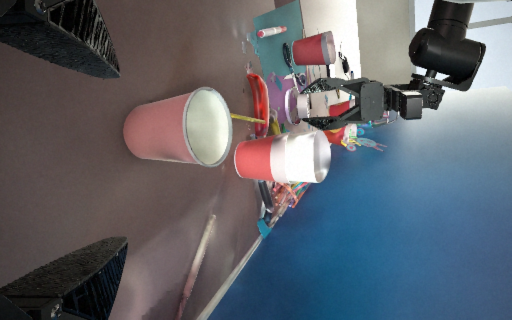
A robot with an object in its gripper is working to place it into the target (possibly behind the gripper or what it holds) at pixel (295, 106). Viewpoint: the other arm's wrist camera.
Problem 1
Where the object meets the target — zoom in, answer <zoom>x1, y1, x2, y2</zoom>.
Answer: <zoom>250, 50, 350, 150</zoom>
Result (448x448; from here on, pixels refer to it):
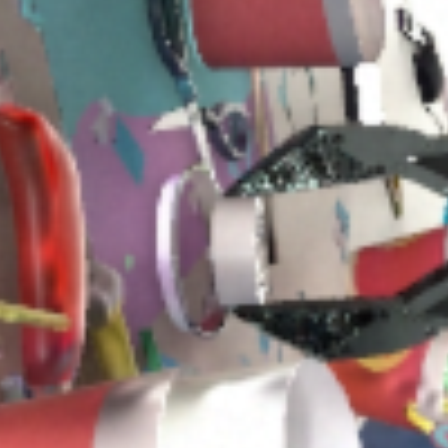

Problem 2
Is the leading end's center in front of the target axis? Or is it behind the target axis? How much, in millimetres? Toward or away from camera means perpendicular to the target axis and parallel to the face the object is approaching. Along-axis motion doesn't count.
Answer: Can't tell exactly from this view: probably between 6 mm in front and 22 mm behind. A closer look or another angle would help.

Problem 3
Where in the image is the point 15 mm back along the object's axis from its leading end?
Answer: (249, 250)

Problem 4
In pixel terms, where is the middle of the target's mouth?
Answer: (205, 252)

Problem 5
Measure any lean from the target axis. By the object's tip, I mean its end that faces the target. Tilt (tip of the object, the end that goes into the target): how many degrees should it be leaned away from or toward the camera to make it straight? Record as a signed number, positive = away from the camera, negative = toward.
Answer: 11°

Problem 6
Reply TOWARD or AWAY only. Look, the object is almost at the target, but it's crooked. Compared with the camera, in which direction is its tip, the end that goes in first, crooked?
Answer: TOWARD

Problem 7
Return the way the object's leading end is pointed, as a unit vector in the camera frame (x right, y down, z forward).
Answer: [-0.97, 0.02, 0.25]

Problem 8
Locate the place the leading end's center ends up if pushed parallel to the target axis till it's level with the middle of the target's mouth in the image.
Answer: (207, 253)

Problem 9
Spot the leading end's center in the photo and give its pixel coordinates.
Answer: (218, 252)

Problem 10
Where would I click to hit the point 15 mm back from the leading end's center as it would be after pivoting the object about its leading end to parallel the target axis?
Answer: (248, 250)

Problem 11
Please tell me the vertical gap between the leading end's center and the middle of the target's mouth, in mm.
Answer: 6
